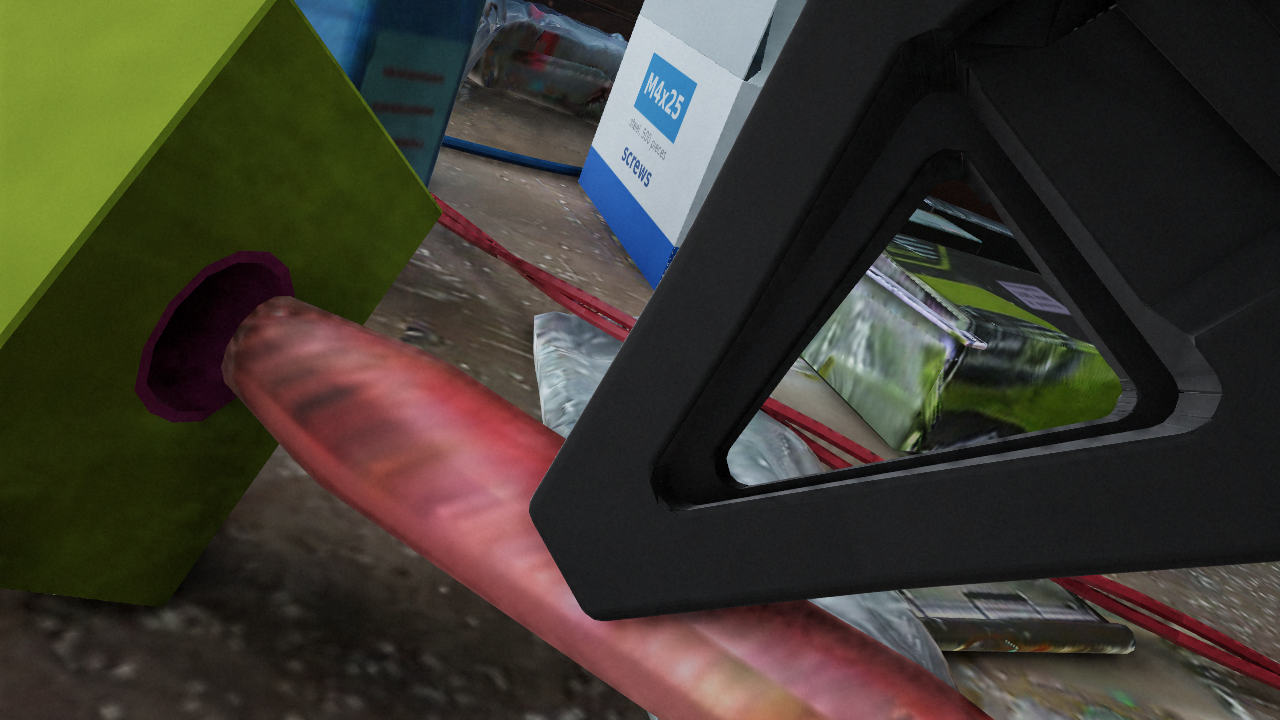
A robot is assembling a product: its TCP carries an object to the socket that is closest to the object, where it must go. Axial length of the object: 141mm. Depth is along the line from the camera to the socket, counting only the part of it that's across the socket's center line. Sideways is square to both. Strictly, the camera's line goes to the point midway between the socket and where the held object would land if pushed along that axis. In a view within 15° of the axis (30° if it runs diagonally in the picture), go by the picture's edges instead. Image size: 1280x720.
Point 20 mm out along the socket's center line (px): (337, 412)

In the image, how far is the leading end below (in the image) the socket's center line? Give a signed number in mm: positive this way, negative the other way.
-2

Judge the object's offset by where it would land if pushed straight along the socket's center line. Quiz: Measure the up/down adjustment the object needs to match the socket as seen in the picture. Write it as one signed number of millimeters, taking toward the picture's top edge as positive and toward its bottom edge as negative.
-2 mm
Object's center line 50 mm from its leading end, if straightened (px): (582, 543)
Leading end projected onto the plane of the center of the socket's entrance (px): (232, 323)
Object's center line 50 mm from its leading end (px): (578, 552)

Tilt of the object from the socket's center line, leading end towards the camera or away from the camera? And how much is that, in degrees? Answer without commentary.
Towards, 1°
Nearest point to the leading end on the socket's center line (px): (250, 357)
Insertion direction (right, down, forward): [-0.84, -0.47, 0.27]
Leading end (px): (262, 342)

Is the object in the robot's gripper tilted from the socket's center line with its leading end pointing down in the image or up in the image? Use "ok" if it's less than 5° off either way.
ok
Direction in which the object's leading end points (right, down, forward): [-0.83, -0.49, 0.26]
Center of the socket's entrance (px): (220, 338)
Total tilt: 2°
